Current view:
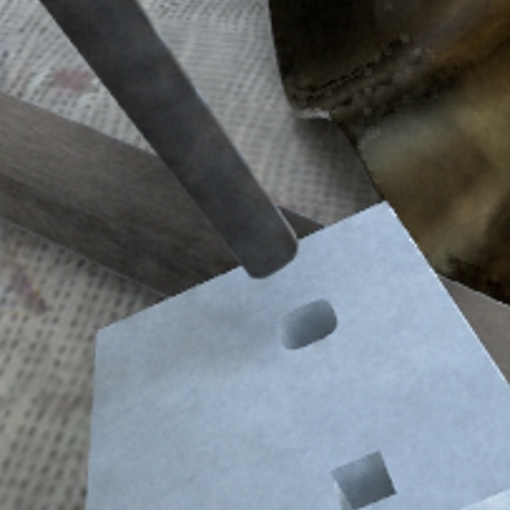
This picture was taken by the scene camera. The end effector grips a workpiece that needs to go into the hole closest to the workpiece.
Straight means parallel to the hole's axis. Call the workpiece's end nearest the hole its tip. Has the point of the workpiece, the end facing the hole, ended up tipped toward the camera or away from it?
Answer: Toward the camera

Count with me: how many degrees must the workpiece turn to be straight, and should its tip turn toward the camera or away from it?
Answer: 12 degrees, away from the camera.

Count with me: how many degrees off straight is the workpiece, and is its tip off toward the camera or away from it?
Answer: 12 degrees, toward the camera.

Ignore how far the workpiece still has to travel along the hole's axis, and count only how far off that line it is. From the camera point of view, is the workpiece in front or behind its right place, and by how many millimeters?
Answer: In front, 2 mm

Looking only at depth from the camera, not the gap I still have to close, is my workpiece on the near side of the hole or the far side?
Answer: It's on the near side.

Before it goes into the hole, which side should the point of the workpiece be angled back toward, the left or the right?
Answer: It should be angled back toward the left.

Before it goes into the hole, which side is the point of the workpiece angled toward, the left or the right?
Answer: It's angled toward the right.
